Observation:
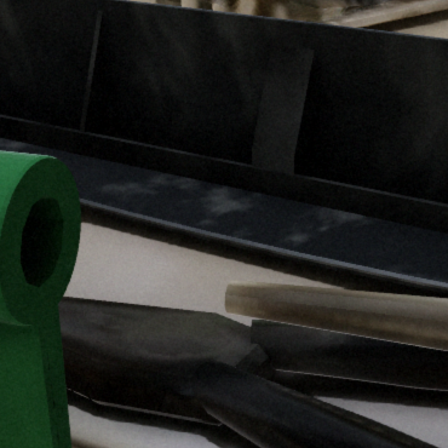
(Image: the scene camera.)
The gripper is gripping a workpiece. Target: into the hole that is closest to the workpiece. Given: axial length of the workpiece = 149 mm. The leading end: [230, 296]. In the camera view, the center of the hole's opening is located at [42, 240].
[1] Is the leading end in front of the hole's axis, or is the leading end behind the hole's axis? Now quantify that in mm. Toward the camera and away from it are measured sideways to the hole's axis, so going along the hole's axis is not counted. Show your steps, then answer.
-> Leading end at [230, 296], hole at [42, 240]
Gap along the axis ≈ 25.7 mm
Pushed straight in, it lands at [44, 270]
Its miss has a component of 7.0 px away from the viewer
Scale that way ≈ 3.61 px/mm
Offset = 7.0 / 3.61 = 1.9 mm
=> 1.9 mm behind

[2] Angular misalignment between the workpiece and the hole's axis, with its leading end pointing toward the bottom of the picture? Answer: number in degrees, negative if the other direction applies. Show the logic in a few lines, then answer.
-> Leading end at [230, 296]
20 mm back along its center line: [390, 317]
If it were straight, that would be at [391, 319]
The difference has a component of 2.1 px toward the top of the picture
At about 8.72 px/mm, that's 2.1 / 8.72 = 0.2 mm
Its rear end leans asin(0.2 / 20) = 1° that way, so its leading end points toward the bottom of the picture
=> 1

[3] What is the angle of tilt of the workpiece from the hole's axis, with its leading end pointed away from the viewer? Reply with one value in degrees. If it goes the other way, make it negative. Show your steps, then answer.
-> If it were straight, the workpiece would be seen about 72° from end-on
It's seen about 70° from end-on
Its rear end leans 72 - 70 = 2° toward the viewer, so its leading end points away from the viewer
=> 2
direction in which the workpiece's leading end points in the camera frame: [-0.93, -0.06, 0.36]
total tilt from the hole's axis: 2°
